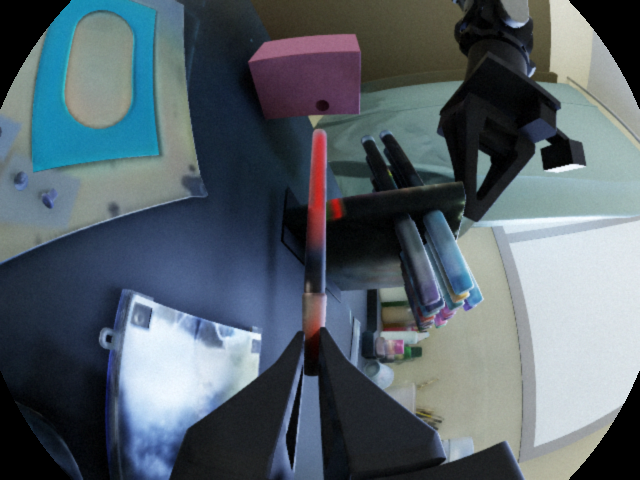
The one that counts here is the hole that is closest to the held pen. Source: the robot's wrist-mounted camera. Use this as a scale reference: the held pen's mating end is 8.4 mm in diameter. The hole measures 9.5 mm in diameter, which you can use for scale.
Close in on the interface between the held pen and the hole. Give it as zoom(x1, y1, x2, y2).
zoom(270, 70, 390, 190)
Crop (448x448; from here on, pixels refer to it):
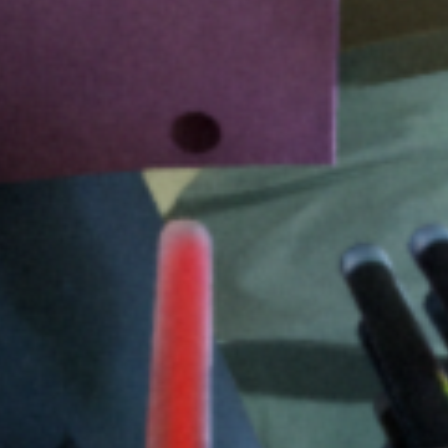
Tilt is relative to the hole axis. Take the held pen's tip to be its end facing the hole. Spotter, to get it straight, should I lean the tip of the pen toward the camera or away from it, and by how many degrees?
Away from the camera, 14°
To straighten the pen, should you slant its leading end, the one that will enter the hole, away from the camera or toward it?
away
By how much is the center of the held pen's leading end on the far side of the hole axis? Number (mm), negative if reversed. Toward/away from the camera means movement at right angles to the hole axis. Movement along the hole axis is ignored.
-2
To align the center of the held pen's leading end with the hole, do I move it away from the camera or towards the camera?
away
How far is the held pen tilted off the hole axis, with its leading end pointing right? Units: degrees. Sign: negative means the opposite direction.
-2
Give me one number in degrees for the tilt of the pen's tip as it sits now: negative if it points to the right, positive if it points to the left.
+2°
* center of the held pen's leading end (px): (185, 229)
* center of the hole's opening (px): (195, 133)
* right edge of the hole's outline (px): (221, 135)
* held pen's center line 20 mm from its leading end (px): (181, 336)
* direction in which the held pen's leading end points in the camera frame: [0.03, -0.98, 0.21]
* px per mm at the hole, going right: 5.5
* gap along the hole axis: 33 mm
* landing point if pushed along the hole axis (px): (194, 124)
